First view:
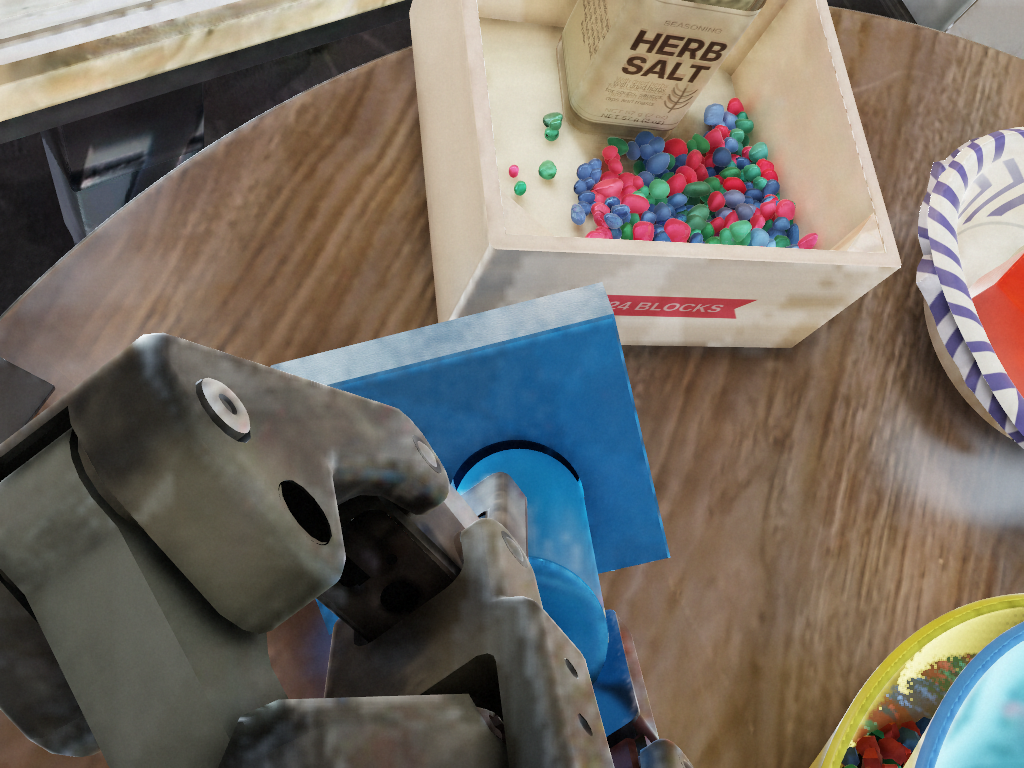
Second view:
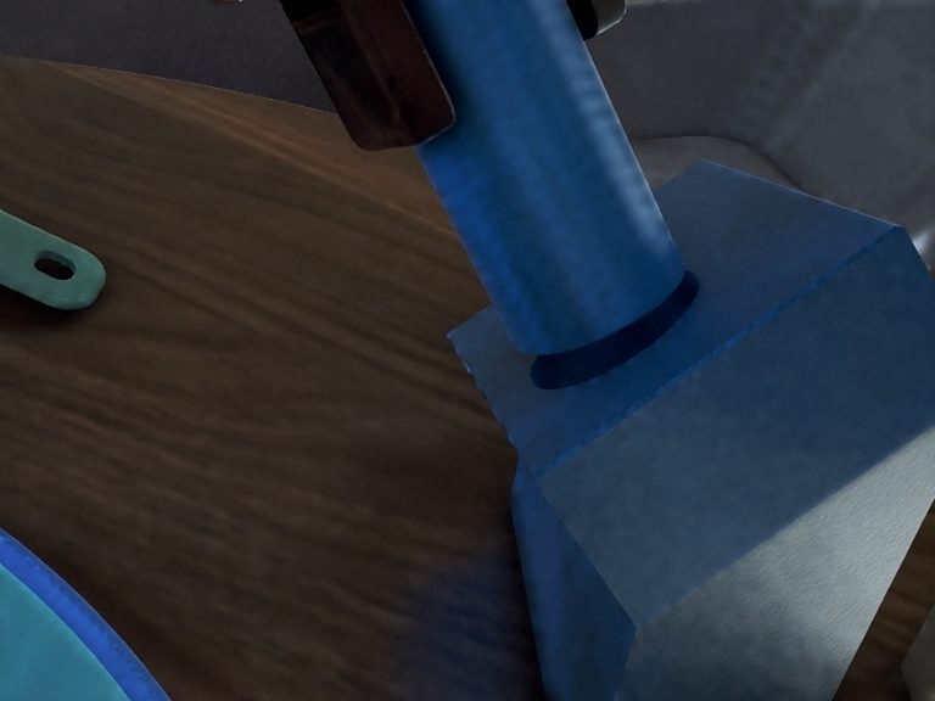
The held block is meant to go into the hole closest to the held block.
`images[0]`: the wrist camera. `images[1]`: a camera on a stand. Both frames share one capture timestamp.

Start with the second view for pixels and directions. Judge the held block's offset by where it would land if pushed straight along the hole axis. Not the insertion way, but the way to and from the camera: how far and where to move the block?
1 mm farther from the camera
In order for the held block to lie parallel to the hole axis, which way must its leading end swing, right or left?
right
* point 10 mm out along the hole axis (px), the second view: (579, 277)
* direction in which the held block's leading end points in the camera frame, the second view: [0.44, 0.84, 0.31]
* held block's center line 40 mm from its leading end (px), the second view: (487, 74)
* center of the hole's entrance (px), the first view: (516, 502)
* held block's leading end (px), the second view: (598, 306)
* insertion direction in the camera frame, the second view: [0.55, 0.79, 0.29]
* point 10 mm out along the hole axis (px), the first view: (516, 523)
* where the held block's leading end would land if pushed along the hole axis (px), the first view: (519, 502)
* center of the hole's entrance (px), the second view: (612, 328)
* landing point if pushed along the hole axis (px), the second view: (613, 329)
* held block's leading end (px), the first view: (519, 511)
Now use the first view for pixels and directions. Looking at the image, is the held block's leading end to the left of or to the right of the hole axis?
right
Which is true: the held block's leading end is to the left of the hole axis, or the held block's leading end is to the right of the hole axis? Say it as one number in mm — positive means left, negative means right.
-1
